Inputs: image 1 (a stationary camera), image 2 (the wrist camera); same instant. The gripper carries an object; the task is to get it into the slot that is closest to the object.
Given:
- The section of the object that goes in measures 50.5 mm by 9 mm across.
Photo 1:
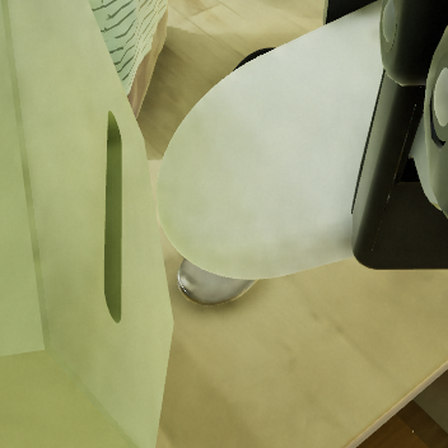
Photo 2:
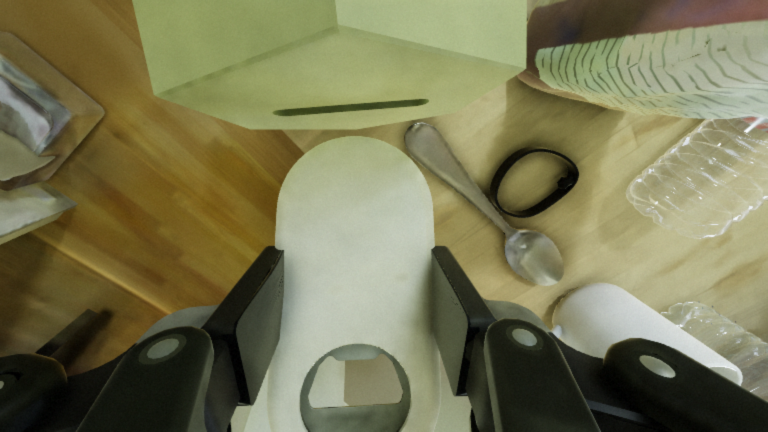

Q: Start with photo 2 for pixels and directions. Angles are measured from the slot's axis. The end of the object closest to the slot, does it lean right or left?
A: It leans right.
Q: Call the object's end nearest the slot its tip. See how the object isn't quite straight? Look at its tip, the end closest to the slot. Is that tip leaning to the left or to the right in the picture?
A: Right
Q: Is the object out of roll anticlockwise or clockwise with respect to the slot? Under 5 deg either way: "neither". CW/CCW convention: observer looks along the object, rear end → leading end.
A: neither
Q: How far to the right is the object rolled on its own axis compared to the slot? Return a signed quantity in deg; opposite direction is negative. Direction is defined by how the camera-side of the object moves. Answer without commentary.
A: 1.3
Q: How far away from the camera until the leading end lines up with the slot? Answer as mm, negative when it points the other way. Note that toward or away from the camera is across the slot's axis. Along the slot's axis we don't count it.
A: -1
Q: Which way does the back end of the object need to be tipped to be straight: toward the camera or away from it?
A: The back end needs to be tipped away from the camera.
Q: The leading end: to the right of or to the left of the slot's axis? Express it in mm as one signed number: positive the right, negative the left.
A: 1
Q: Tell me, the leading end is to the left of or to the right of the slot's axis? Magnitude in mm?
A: 1 mm right
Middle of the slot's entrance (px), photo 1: [113, 205]
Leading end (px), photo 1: [160, 196]
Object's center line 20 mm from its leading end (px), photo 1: [249, 161]
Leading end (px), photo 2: [357, 137]
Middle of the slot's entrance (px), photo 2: [352, 107]
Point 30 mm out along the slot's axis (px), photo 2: [361, 196]
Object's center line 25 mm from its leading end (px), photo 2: [356, 209]
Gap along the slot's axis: 10 mm
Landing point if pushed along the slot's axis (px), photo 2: [353, 108]
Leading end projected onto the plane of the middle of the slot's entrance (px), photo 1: [114, 205]
